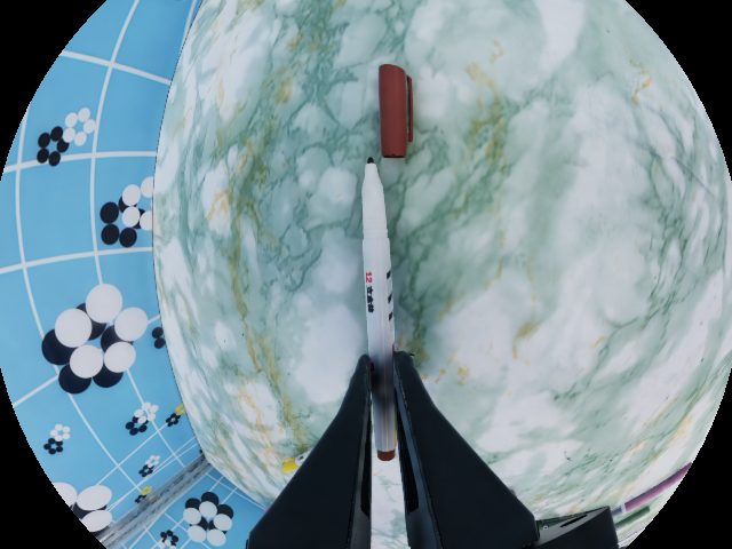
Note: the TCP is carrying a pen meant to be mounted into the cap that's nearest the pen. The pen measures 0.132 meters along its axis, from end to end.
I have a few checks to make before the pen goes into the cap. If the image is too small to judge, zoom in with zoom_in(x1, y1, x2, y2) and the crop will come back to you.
zoom_in(300, 140, 420, 260)
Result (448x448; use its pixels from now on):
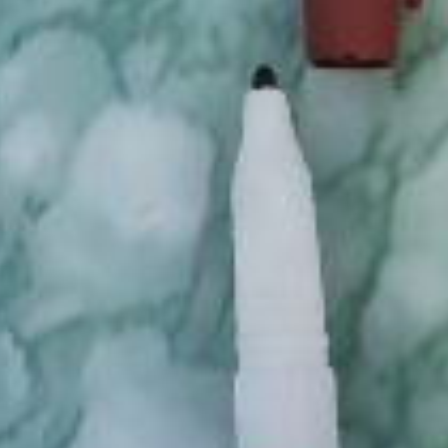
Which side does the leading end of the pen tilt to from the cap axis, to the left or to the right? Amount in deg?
4° left
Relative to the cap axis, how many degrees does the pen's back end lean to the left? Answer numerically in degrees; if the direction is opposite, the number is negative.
-4
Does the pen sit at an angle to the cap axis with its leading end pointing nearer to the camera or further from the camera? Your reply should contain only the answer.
Further
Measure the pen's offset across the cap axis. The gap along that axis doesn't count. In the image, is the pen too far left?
Yes
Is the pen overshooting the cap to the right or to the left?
left
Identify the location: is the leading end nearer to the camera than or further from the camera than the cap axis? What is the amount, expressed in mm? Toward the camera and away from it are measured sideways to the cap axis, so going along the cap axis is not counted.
Can't tell exactly from this view: somewhere between 14.0 mm nearer and 1.0 mm nearer. I'd look again from closer, or from another side.
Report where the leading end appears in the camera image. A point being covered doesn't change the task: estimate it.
(263,65)
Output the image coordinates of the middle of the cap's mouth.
(352,63)
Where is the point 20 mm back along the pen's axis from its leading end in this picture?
(275,246)
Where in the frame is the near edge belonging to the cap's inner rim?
(353,57)
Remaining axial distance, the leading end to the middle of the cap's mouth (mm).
1.1 mm
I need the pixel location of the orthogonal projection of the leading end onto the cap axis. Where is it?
(352,73)
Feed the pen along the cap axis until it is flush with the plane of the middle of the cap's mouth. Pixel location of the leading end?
(263,55)
